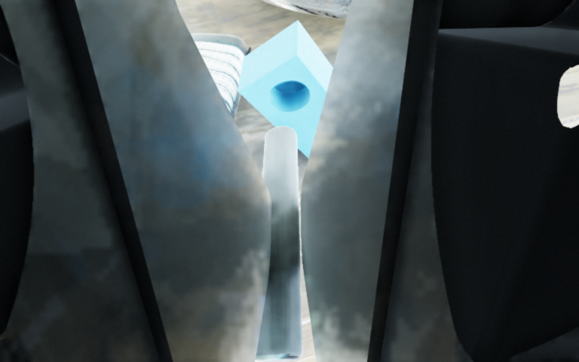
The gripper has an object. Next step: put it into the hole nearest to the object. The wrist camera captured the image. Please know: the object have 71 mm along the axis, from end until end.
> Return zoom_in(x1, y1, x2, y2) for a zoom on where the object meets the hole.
zoom_in(130, 50, 370, 290)
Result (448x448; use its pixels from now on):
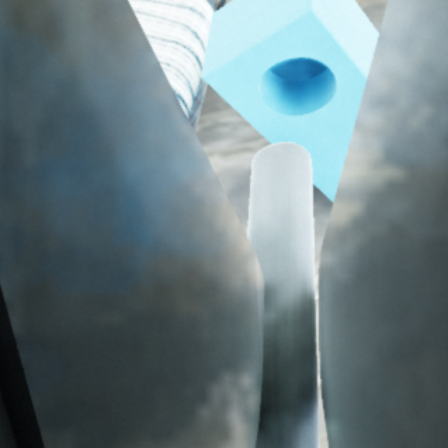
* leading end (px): (282, 156)
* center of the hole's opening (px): (297, 87)
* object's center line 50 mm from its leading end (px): (277, 418)
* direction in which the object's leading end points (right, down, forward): [0.00, -0.84, 0.55]
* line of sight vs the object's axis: 49.1°
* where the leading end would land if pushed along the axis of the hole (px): (286, 89)
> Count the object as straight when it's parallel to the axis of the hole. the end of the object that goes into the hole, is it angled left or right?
left
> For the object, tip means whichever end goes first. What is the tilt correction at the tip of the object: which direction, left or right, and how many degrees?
Right, 2.0°
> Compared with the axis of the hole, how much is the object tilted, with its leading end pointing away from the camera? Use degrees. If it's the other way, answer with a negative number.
-2.8
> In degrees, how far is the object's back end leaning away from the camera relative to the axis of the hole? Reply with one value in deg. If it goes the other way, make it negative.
2.8
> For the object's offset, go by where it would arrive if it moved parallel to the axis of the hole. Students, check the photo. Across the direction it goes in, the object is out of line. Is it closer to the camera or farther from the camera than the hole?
Farther
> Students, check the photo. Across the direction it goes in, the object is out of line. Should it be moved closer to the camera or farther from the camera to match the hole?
Closer
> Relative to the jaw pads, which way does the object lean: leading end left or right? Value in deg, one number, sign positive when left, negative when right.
-0.6
